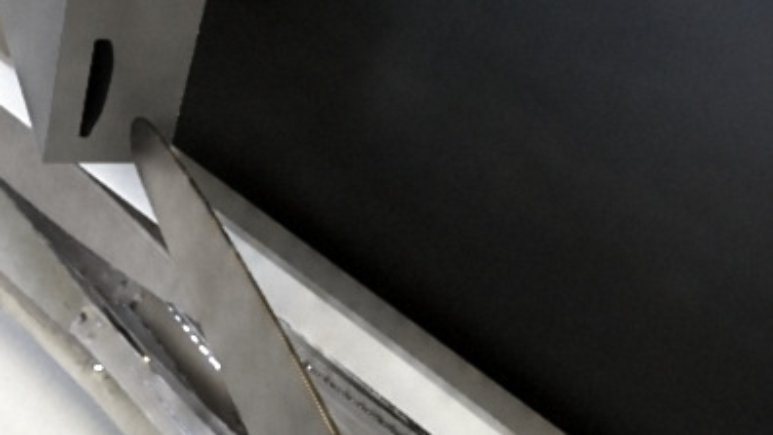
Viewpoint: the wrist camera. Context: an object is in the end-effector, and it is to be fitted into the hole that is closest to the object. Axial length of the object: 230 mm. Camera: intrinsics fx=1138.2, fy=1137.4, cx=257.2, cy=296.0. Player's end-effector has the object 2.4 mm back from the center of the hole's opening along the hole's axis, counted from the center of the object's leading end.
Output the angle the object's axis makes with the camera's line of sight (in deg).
38
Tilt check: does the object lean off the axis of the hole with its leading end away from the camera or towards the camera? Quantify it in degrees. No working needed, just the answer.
2° away
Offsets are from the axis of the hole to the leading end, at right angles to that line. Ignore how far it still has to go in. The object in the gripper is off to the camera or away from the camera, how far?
Away from the camera, 7 mm.
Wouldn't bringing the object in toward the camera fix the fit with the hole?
Yes
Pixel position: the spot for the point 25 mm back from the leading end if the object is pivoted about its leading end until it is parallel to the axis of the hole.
(173, 229)
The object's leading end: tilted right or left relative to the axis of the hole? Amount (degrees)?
5° left
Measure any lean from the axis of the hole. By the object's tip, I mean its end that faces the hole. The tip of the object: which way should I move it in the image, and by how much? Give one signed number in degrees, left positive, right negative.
-5°
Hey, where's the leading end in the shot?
(132, 126)
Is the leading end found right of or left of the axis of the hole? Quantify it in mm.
3 mm right
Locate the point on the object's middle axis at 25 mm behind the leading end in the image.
(184, 221)
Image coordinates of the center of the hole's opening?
(97, 90)
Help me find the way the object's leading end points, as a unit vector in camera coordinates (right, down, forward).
[-0.37, -0.65, 0.66]
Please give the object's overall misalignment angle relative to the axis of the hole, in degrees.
5
